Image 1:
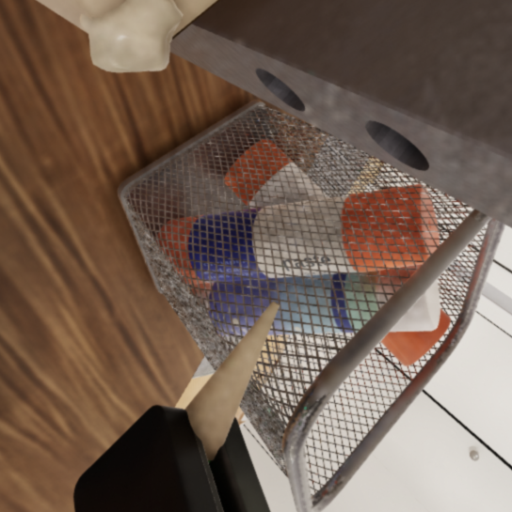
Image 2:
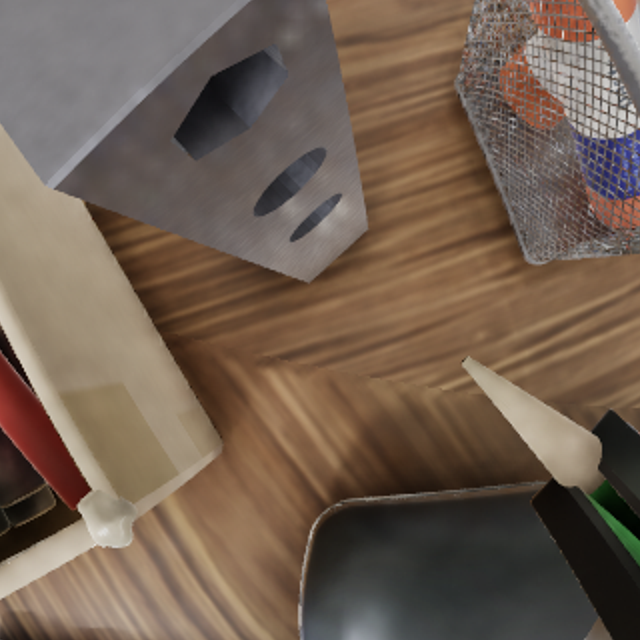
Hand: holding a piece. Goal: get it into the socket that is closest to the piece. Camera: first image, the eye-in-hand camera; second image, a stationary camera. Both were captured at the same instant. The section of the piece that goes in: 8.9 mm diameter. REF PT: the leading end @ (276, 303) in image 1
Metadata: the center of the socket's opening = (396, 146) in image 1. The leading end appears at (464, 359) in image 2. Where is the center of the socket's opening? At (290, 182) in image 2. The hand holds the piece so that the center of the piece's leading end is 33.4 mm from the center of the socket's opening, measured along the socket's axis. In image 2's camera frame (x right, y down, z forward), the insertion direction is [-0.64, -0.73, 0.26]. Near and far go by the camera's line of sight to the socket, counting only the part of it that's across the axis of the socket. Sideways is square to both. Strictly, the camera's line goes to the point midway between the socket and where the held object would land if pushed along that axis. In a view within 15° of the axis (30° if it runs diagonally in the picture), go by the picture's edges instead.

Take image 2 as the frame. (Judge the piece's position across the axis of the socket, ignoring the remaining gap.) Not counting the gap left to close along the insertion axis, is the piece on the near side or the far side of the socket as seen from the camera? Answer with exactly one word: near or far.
far
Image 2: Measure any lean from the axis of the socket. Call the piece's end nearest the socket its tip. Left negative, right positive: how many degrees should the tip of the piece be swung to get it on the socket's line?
7.9°
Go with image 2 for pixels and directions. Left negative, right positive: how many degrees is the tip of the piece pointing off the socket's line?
-7.9°
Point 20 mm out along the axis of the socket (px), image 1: (325, 237)
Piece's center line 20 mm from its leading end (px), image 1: (211, 412)
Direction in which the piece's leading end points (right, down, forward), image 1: [0.51, -0.85, 0.11]
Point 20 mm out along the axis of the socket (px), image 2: (390, 291)
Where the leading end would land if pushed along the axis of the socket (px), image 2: (298, 177)
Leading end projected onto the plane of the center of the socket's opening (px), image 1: (394, 148)
